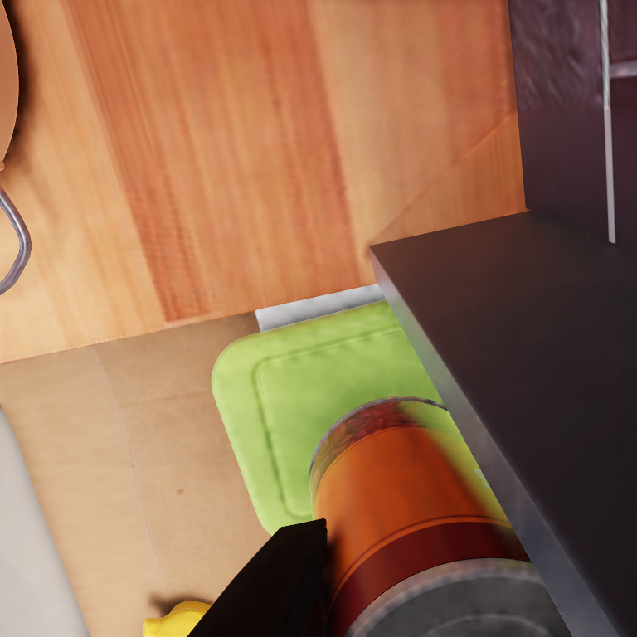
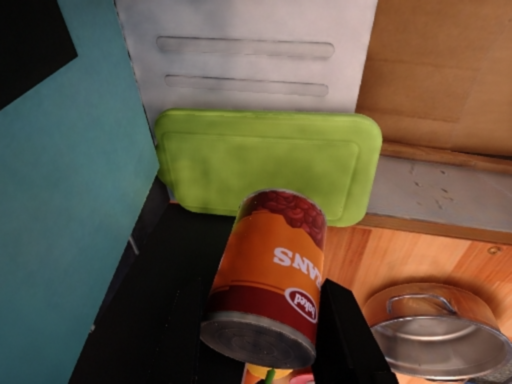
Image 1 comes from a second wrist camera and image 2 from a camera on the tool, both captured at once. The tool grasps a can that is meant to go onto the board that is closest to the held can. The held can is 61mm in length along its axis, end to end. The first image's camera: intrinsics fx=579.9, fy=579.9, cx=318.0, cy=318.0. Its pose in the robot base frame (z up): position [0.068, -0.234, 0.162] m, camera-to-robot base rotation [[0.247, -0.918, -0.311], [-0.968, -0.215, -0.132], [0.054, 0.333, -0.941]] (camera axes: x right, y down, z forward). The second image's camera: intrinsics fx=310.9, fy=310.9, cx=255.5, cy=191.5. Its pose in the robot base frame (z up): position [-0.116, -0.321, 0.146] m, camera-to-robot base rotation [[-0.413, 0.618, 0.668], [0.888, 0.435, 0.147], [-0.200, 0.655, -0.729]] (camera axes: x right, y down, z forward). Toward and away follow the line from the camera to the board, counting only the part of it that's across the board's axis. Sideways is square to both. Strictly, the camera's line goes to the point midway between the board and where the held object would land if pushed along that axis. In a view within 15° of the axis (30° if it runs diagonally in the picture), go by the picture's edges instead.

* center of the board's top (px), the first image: (445, 409)
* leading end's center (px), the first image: (396, 477)
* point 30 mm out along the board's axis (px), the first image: (476, 468)
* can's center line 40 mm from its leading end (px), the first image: (439, 592)
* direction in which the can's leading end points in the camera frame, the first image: [-0.07, -0.27, 0.96]
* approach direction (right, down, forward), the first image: [-0.05, -0.33, 0.94]
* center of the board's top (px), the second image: (254, 177)
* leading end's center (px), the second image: (281, 219)
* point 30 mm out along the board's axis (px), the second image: (242, 214)
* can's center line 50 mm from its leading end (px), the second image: (260, 316)
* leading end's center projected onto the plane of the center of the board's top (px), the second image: (288, 182)
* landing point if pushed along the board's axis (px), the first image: (379, 419)

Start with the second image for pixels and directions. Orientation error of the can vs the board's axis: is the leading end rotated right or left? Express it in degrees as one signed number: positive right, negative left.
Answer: 1

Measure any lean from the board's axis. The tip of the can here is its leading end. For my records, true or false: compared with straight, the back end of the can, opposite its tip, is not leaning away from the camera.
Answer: False

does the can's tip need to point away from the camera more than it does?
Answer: yes

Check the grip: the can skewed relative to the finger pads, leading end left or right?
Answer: right

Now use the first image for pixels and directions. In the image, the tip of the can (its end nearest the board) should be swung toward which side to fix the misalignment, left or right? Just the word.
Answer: right

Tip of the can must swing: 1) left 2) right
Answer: 2
